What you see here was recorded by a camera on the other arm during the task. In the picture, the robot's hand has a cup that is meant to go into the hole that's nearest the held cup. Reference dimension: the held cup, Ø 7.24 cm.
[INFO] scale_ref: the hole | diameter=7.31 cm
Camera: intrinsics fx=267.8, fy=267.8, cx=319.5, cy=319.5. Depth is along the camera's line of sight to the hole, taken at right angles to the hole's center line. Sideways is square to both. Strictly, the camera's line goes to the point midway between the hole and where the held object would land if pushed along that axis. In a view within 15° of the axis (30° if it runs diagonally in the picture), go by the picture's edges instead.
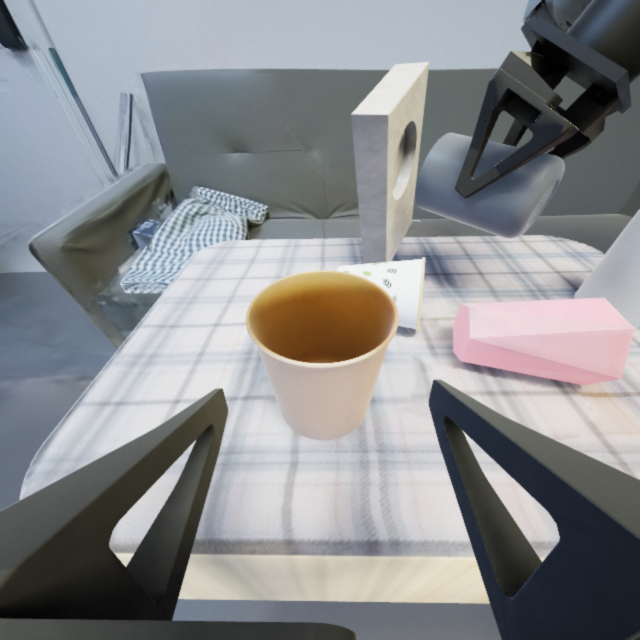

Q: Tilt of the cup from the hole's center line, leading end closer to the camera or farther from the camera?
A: farther
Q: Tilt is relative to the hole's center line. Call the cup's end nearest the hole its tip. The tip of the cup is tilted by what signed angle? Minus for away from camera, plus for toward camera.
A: -16°
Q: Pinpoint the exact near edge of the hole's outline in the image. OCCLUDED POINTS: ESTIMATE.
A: [394, 161]
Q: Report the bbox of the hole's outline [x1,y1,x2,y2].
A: [392, 121, 416, 199]
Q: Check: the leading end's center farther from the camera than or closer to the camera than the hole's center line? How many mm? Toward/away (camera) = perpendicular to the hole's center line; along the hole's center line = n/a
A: Can't tell exactly from this view: somewhere between 3 mm farther and 20 mm farther. A closer look or another angle would help.
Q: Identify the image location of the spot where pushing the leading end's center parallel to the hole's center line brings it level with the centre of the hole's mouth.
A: [405, 170]
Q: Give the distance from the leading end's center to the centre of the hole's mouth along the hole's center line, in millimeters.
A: 33
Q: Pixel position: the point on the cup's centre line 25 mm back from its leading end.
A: [457, 179]
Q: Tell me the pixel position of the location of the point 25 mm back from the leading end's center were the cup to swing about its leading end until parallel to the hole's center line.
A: [461, 175]
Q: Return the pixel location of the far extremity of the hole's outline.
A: [413, 164]
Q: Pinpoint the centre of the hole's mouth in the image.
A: [404, 163]
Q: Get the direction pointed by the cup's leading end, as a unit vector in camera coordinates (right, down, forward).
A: [-0.67, -0.54, 0.51]
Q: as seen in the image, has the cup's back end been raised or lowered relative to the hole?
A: it's been lowered.
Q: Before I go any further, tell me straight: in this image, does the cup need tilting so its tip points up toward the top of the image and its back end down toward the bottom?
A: No
